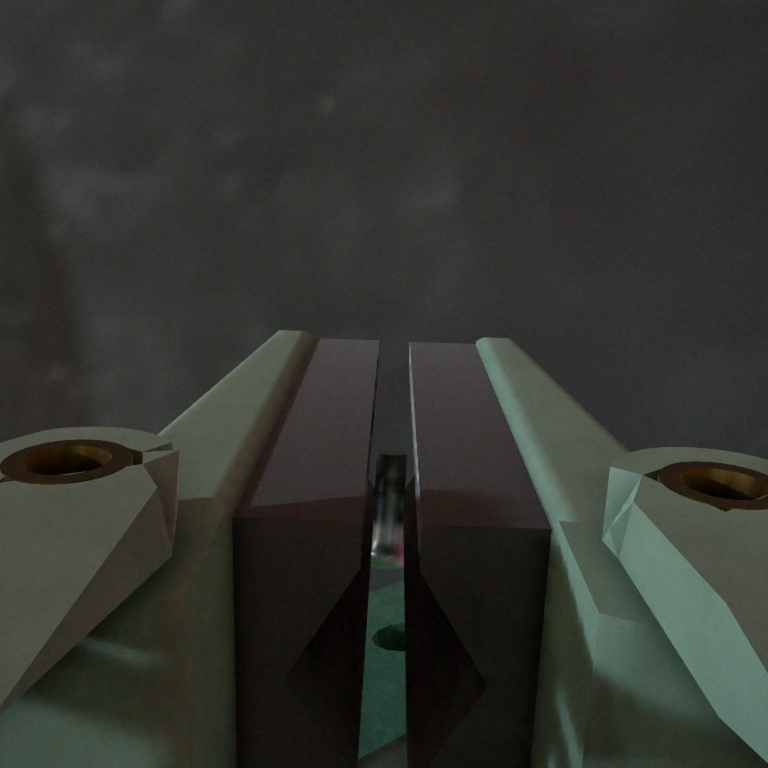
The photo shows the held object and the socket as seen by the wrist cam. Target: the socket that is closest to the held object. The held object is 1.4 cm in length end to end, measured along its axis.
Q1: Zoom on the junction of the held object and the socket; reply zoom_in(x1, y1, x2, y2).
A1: zoom_in(250, 420, 560, 730)
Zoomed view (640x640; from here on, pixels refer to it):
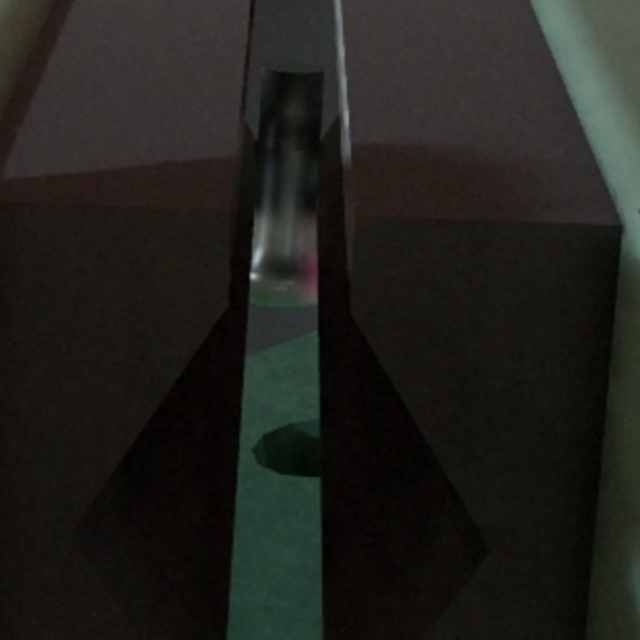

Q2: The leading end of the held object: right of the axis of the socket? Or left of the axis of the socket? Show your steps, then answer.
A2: Leading end at (280,297), socket at (321,446)
Gap along the axis ≈ 9.8 mm
Pushed straight in, it lands at (293,459)
Its miss has a component of 29.3 px left
Scale that way ≈ 16.94 px/mm
Offset = 29.3 / 16.94 = 1.7 mm
So: left

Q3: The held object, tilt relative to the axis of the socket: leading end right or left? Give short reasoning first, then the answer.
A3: Leading end at (280,297)
10 mm back along its center line: (289,127)
If it were straight, that would be at (267,129)
The difference has a component of 22.7 px right
At about 17.44 px/mm, that's 22.7 / 17.44 = 1.3 mm
Its rear end leans asin(1.3 / 10) = 7° that way, so its leading end points left
So: left

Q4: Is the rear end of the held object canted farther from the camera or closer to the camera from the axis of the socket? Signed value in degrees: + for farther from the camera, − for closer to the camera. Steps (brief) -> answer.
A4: Leading end at (280,297)
10 mm back along its center line: (289,127)
If it were straight, that would be at (267,129)
The difference has a component of 1.0 px farther from the camera
At about 4.07 px/mm, that's 1.0 / 4.07 = 0.2 mm
Its rear end leans asin(0.2 / 10) = 1° that way, so its leading end points closer to the camera
So: 1

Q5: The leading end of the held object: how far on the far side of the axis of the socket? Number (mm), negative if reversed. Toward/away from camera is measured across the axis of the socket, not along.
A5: -1.5

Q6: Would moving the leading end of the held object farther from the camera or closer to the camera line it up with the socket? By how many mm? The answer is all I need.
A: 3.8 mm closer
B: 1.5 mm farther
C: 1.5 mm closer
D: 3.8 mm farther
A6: B

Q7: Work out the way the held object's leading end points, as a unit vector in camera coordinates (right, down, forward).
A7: [-0.05, 0.99, 0.09]

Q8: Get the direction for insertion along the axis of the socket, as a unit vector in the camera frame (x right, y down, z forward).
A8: [0.08, 0.99, 0.12]
